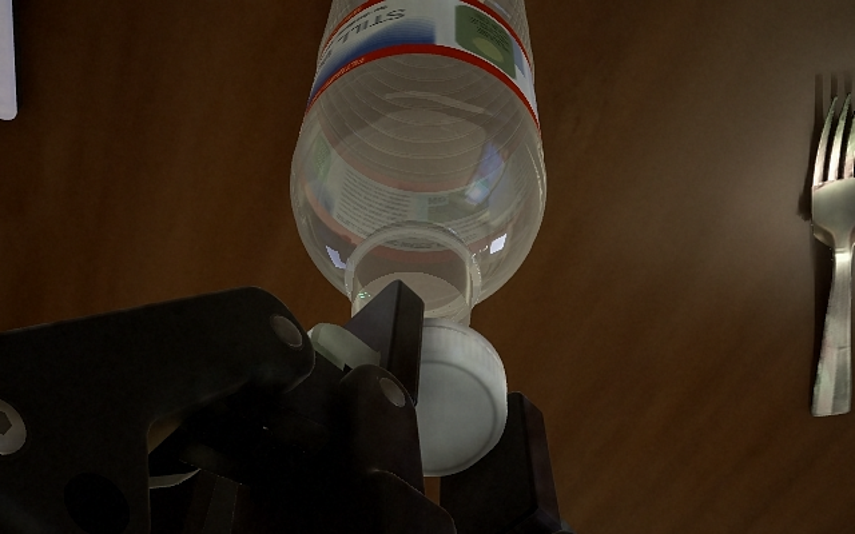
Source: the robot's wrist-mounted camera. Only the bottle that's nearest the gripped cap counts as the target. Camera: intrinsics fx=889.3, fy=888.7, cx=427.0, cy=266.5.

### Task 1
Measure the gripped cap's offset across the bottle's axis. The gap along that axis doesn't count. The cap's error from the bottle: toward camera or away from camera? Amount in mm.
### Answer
Away from camera, 1.5 mm.
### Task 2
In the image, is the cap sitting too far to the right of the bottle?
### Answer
Yes
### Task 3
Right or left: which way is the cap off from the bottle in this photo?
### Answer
It's off to the right.
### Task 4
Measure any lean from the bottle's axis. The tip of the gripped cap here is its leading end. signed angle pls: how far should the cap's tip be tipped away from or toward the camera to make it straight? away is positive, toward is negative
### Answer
-15°
